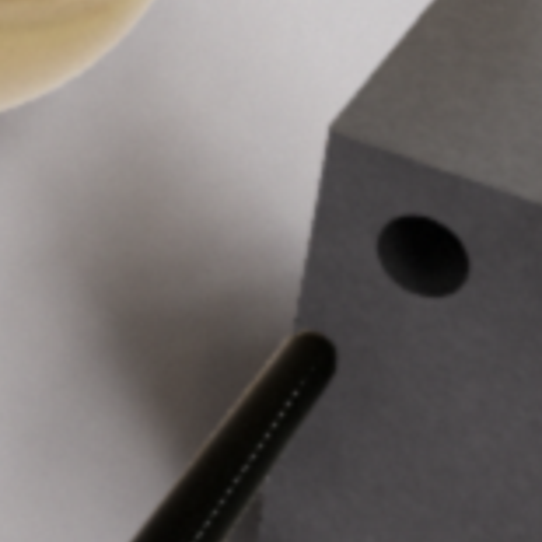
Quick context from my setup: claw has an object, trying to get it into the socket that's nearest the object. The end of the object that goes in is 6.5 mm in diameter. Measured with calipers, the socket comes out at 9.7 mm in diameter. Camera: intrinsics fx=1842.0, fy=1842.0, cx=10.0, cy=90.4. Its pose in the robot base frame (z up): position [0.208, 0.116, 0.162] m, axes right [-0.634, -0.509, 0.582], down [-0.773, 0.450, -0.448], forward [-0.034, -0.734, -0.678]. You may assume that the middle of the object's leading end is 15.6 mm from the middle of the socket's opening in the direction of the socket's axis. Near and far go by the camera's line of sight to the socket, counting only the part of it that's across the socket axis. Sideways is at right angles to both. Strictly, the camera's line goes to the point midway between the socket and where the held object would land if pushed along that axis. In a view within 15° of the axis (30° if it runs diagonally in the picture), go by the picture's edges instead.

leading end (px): (319, 343)
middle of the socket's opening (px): (422, 256)
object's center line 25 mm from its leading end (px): (208, 500)
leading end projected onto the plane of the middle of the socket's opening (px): (378, 260)
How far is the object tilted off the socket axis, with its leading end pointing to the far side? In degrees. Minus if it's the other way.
0
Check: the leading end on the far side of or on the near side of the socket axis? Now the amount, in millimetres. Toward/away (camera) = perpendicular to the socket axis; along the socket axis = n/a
far side, 3.7 mm
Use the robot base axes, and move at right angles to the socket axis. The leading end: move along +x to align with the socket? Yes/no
no
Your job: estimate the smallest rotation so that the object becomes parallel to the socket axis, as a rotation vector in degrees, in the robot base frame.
[0, 0, 0]
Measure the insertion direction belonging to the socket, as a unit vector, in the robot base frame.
[0.00, -1.00, 0.00]
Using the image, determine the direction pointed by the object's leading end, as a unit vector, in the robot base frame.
[-0.01, -1.00, -0.01]
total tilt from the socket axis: 1 deg
